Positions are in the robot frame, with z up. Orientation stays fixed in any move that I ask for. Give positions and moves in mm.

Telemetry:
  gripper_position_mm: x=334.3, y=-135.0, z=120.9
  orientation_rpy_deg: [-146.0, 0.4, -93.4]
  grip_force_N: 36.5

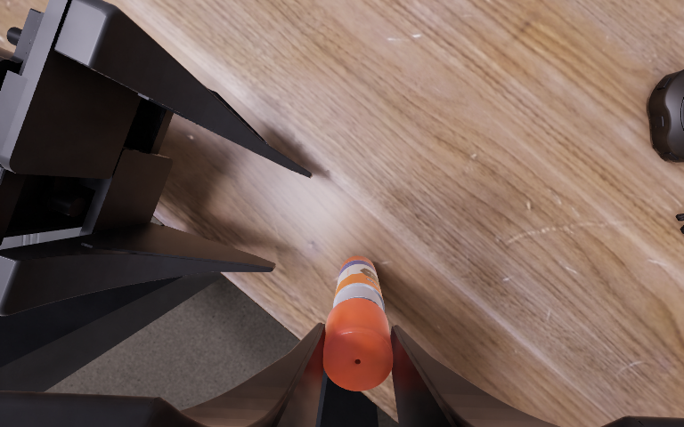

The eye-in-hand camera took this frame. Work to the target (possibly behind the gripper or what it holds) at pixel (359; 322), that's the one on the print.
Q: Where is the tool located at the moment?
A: x=334.3, y=-135.0, z=120.9
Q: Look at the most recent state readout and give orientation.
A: [-146.0, 0.4, -93.4]
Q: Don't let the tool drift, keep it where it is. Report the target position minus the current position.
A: x=0.0, y=0.0, z=0.0
